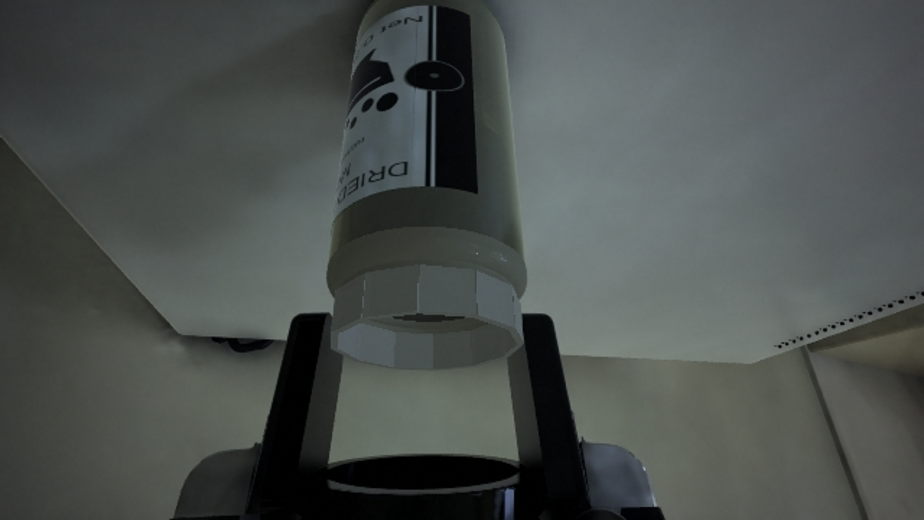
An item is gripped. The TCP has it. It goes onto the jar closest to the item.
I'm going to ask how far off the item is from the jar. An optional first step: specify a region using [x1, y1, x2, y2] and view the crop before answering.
[200, 120, 600, 520]
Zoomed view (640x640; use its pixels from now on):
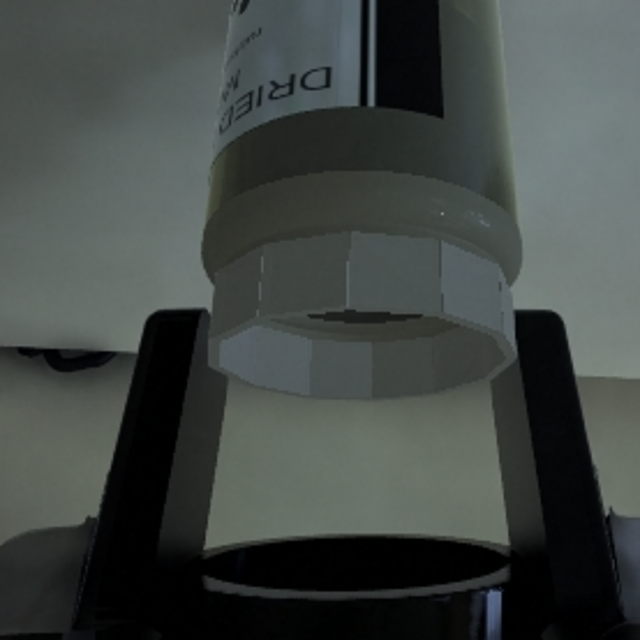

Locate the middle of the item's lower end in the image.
(356, 558)

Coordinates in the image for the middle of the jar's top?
(362, 362)

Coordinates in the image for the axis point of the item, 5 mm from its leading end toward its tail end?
(355, 603)

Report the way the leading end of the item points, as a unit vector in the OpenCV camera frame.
[0.00, -0.96, 0.26]

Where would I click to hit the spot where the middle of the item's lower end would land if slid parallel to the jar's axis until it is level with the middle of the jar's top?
(359, 381)

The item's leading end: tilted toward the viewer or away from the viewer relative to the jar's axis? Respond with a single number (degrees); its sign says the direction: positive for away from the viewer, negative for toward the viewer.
-12

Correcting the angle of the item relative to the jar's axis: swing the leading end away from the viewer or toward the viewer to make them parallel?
Away

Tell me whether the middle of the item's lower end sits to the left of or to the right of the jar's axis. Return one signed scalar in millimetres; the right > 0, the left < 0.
-0.4

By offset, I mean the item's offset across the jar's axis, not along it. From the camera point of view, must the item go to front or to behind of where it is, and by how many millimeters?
To front, 8.6 mm

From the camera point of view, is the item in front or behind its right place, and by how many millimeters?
Behind, 8.6 mm
